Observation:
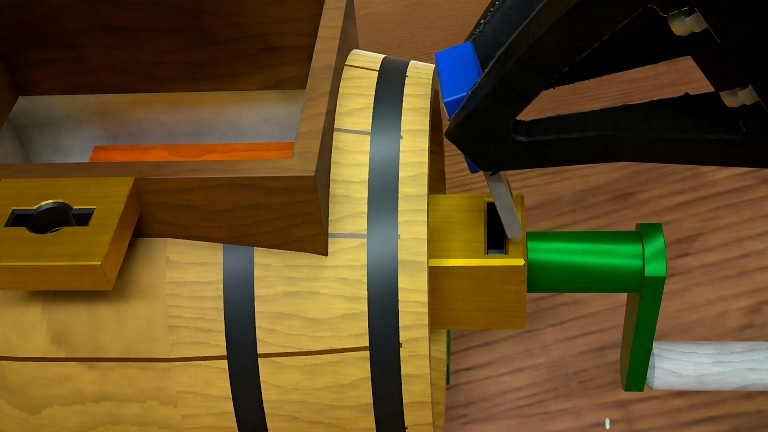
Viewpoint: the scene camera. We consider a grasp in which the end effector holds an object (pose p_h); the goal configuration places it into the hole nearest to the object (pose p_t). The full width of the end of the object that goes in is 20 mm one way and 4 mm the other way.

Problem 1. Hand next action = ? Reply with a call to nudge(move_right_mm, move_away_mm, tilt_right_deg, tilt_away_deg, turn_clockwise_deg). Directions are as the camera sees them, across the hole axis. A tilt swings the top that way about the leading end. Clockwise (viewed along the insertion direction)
nudge(-4.5, 0.1, 16, 0, 7)

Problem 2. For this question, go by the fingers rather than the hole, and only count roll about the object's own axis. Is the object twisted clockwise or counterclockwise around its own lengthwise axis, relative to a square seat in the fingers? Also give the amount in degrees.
counterclockwise, 10°

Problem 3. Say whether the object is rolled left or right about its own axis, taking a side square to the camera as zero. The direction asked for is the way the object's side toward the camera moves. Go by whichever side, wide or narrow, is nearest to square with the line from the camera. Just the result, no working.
left
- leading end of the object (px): [512, 219]
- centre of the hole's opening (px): [495, 225]
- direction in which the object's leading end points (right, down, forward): [0.34, 0.70, 0.62]
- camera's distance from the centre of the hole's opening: 27.4 cm
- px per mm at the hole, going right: 3.7
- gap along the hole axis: 2.4 mm
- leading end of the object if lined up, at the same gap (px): [495, 218]
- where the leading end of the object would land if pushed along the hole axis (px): [512, 225]
